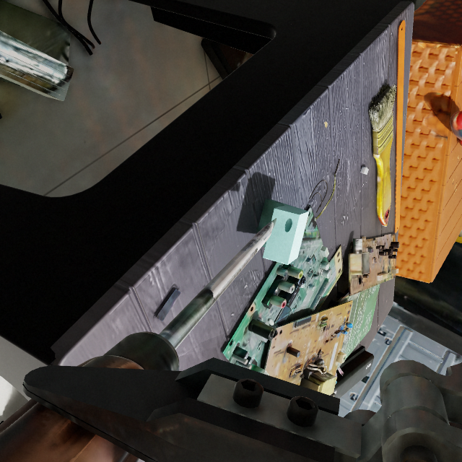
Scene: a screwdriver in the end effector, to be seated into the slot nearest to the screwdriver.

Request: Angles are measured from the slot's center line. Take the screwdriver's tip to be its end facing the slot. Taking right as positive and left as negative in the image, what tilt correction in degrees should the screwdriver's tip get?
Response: 4°
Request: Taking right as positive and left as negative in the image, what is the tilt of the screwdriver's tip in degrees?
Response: -4°
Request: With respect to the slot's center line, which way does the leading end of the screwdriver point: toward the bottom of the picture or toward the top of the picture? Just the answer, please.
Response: Up
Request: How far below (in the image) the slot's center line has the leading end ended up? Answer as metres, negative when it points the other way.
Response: -0.0029
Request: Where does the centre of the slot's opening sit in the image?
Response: (288, 225)
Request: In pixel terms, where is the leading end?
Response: (275, 222)
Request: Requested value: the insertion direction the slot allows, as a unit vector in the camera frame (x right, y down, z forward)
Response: [0.31, -0.10, 0.94]
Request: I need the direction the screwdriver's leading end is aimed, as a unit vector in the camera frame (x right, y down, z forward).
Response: [0.24, -0.20, 0.95]
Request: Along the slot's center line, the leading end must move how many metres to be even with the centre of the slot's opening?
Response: Hard to tell from nearly end-on: probably 0.0000 to 0.0320 m. A look from the side would help.
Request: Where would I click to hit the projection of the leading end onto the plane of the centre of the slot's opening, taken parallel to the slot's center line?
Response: (279, 220)
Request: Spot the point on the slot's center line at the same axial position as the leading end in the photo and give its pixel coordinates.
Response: (285, 226)
